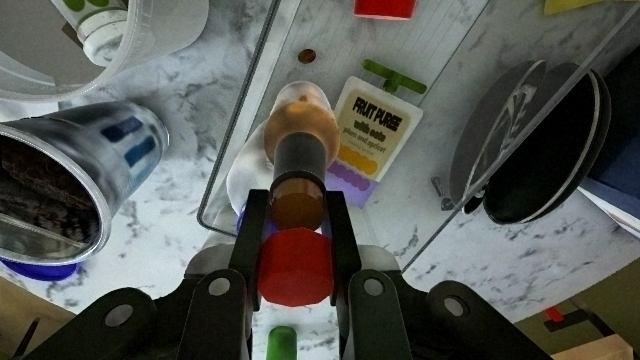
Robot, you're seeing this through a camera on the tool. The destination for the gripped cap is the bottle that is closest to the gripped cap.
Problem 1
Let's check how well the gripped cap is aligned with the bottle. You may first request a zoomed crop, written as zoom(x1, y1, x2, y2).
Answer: zoom(210, 190, 370, 350)
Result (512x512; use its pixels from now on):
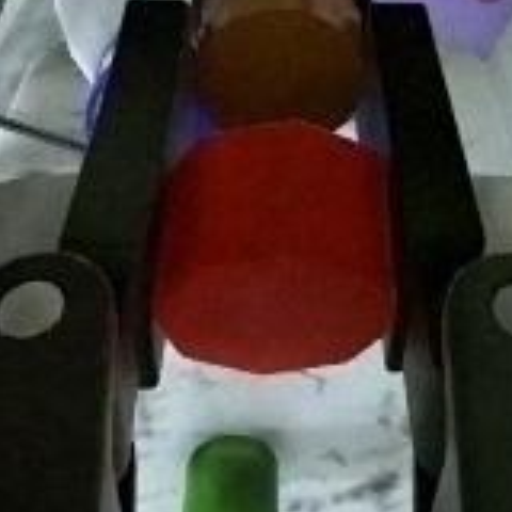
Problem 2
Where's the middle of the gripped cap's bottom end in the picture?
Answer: [279, 193]
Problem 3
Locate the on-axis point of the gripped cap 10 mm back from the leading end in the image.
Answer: [278, 281]
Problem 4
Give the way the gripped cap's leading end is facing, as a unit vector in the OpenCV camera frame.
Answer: [-0.06, -0.64, 0.76]
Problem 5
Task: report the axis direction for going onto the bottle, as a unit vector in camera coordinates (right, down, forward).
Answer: [-0.06, -0.49, 0.87]
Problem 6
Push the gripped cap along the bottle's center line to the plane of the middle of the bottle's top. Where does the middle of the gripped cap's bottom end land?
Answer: [281, 114]
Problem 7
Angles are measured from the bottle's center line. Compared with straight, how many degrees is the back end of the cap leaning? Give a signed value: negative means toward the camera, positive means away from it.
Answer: +11°
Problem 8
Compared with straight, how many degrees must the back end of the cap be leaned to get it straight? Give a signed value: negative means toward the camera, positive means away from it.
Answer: -11°
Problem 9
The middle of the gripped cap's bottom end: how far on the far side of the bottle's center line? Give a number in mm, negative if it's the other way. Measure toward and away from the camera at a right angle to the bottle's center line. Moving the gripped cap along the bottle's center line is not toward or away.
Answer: 4.8
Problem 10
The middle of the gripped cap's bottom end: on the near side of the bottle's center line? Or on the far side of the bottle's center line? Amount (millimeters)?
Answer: Far side, 4.8 mm
